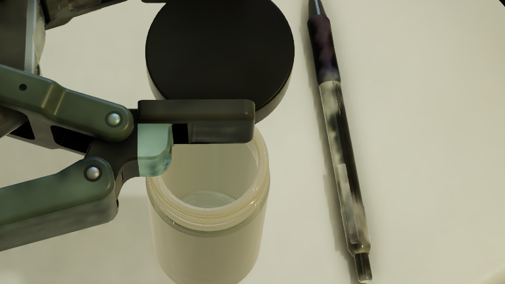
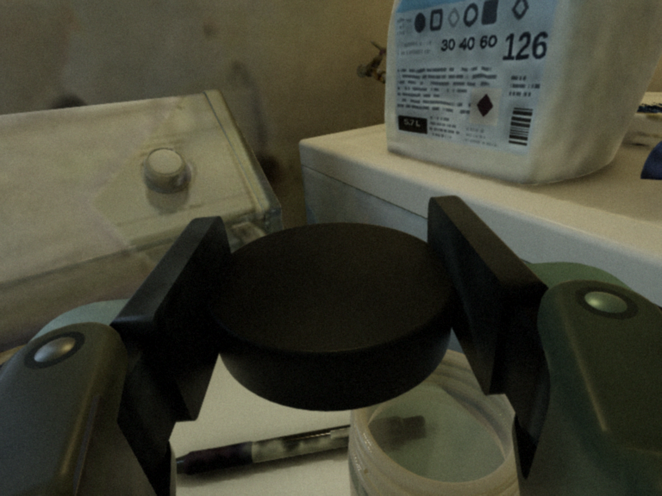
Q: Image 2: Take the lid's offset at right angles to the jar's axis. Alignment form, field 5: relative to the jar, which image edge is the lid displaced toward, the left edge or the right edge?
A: Left edge
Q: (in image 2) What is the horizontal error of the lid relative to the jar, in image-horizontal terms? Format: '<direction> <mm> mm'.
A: left 24.7 mm
